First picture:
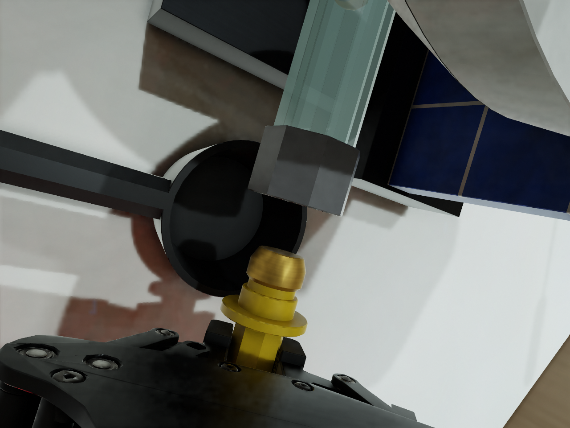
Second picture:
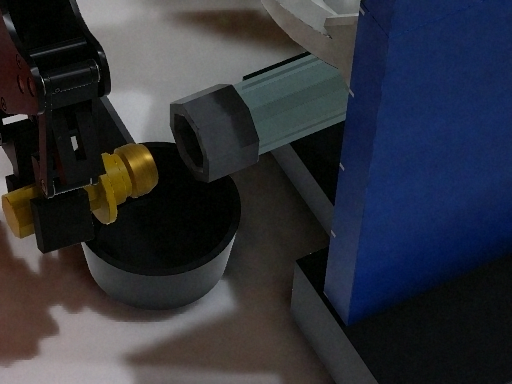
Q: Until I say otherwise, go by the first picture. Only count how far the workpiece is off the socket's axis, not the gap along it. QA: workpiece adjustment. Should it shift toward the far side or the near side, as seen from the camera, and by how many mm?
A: Near side, 1.8 mm

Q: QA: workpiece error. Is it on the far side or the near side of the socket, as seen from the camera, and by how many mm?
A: Far side, 1.8 mm

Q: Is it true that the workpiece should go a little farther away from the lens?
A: No
